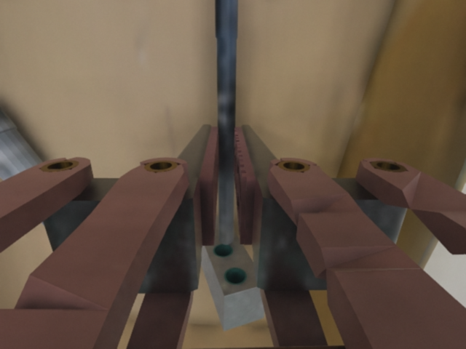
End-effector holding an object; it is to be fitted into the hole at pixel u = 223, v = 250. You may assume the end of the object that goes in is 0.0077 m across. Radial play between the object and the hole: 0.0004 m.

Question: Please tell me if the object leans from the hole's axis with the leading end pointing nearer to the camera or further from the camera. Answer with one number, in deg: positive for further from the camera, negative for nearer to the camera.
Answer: -0.3

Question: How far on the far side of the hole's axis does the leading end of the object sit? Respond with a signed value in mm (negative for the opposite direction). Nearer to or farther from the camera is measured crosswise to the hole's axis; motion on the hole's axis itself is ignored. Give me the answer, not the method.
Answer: 6.8

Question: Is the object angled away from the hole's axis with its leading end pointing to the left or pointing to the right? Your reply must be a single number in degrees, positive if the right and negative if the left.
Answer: 0.7

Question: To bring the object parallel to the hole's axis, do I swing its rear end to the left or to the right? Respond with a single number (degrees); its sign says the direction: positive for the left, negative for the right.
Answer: -0.7
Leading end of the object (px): (226, 241)
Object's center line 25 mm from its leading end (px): (226, 198)
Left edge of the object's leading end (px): (218, 241)
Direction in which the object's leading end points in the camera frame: [-0.01, 0.92, 0.38]

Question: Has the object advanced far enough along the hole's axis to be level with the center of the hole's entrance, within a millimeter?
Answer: Yes
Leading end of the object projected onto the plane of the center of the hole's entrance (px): (226, 241)
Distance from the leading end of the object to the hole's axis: 6.9 mm
